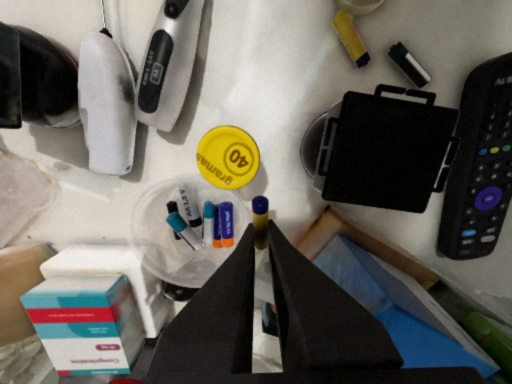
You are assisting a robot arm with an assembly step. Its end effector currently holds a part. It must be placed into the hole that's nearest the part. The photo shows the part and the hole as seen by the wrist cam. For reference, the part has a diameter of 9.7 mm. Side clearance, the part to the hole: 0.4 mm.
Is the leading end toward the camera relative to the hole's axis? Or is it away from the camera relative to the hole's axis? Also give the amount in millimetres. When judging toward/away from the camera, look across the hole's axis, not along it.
0.5 mm toward
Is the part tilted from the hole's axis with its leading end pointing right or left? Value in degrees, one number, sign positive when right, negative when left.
0
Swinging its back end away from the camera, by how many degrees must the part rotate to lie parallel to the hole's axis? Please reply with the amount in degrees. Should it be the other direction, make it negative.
3
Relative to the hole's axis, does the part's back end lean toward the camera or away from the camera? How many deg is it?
3 degrees toward
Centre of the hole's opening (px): (269, 267)
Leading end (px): (261, 244)
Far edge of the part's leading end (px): (261, 238)
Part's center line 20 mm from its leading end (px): (260, 225)
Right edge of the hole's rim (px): (276, 267)
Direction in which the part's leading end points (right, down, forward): [0.04, 0.80, 0.60]
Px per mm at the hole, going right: 1.3
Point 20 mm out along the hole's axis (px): (269, 251)
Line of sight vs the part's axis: 36 degrees
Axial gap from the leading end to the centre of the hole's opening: 28.1 mm
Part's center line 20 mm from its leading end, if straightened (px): (260, 224)
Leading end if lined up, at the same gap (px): (269, 244)
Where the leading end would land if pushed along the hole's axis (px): (261, 267)
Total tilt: 3 degrees
